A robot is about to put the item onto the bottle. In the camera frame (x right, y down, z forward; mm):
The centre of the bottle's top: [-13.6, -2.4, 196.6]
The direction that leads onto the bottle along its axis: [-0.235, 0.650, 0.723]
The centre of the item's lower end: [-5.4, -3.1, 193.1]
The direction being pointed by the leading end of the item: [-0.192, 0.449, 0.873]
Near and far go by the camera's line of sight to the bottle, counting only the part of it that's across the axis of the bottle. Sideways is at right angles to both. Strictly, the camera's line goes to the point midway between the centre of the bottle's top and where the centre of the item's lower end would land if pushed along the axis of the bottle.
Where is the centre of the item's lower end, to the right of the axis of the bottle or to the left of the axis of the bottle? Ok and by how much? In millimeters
7 mm right

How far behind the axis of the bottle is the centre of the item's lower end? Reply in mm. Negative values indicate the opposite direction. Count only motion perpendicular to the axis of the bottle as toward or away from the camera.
-1

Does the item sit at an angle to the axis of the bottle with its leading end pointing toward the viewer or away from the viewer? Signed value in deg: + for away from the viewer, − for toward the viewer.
14.6
